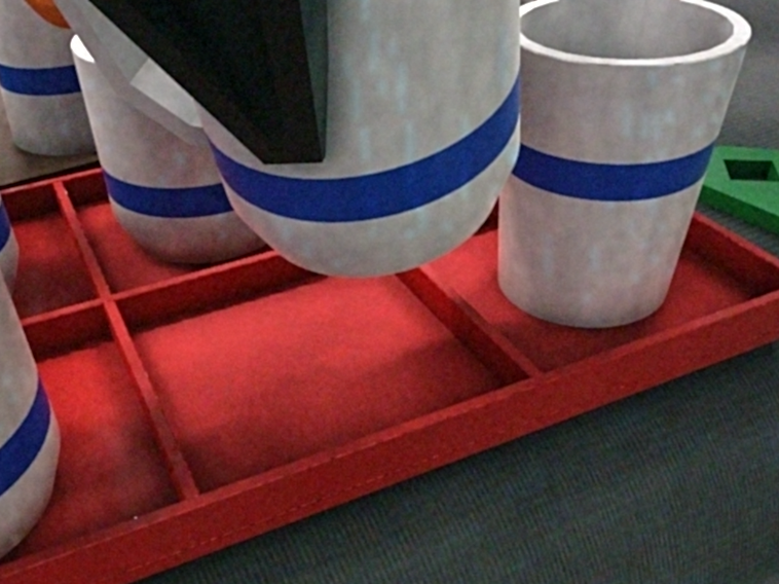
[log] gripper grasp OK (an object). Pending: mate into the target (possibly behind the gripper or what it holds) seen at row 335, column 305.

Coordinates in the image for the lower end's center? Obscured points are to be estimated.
x=375, y=190
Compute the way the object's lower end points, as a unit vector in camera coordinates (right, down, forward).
[0.18, 0.59, 0.79]
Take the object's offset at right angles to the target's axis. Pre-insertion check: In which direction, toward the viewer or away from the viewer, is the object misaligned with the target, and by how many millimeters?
Toward the viewer, 7 mm
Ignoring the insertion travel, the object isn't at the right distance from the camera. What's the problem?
It's too close to the camera.
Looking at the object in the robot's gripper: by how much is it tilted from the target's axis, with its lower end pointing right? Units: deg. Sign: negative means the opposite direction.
8
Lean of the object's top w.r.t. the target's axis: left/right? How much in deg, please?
left, 8 degrees
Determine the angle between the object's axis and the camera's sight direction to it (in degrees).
51 degrees
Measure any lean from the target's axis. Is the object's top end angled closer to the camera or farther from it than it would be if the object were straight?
It's angled closer to the camera.
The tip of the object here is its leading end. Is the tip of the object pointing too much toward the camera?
No
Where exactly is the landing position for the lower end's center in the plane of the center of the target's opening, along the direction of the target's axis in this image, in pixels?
x=379, y=347
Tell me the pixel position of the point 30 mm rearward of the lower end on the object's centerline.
x=350, y=51
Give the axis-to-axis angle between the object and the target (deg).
15 degrees
